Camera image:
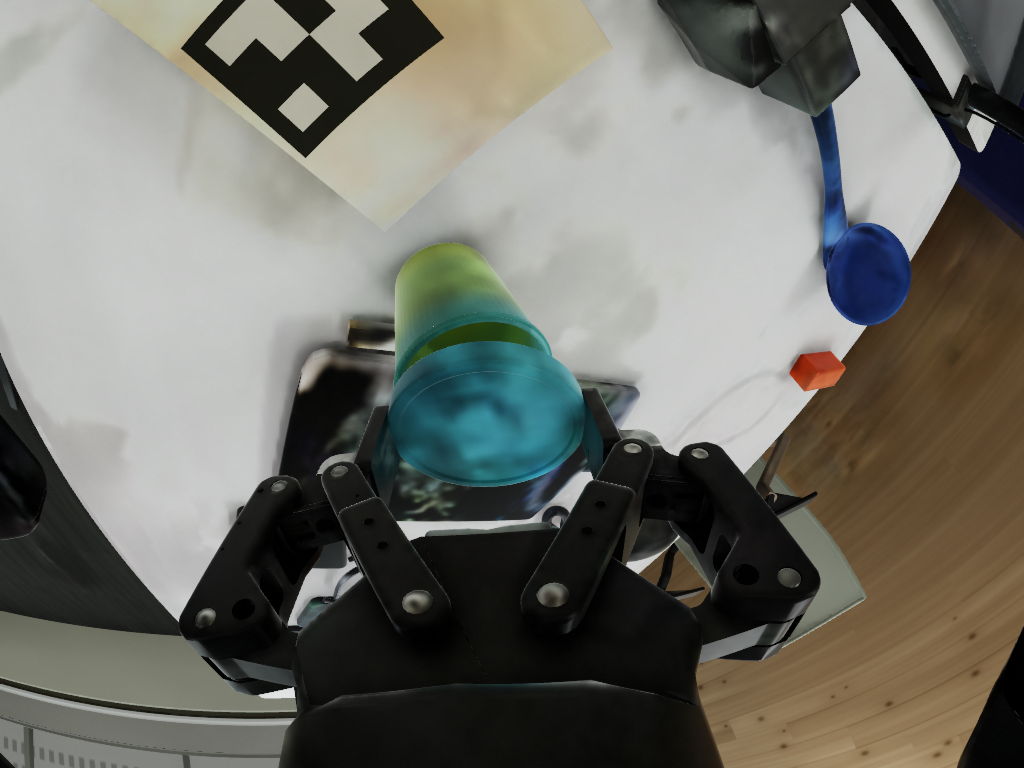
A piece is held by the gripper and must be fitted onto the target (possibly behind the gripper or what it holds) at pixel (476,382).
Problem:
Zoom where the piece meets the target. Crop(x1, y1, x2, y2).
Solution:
crop(360, 260, 650, 550)
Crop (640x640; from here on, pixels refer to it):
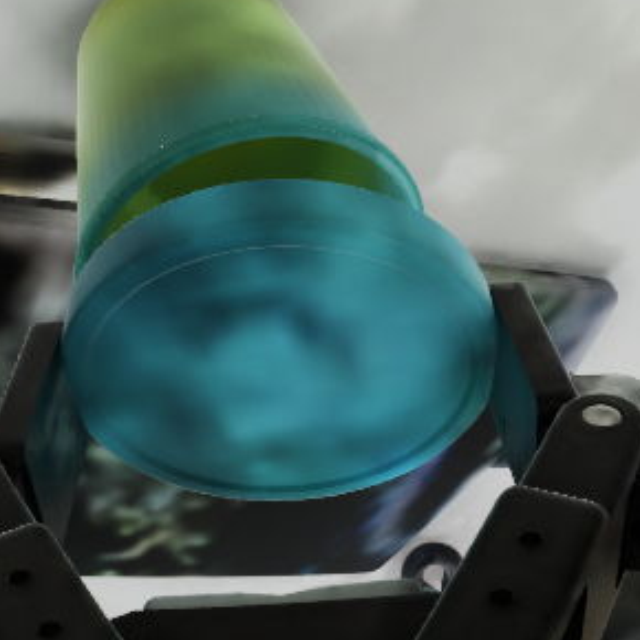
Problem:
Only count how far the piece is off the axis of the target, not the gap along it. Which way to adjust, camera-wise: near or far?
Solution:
Far.
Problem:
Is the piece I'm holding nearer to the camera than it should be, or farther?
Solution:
It's nearer than it should be.
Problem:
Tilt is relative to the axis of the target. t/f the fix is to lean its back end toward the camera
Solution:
false
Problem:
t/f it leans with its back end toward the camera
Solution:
true
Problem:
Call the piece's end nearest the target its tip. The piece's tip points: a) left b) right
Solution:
b
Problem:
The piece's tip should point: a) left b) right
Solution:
a
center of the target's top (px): [256, 271]
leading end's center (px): [279, 341]
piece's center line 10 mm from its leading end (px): [281, 388]
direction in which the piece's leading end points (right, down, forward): [-0.07, -0.71, 0.70]
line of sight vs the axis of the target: 46.7°
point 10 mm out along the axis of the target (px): [269, 310]
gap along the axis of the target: 19.7 mm
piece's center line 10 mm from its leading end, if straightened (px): [295, 386]
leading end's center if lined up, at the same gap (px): [282, 351]
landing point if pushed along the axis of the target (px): [252, 261]
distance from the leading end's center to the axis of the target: 2.8 mm
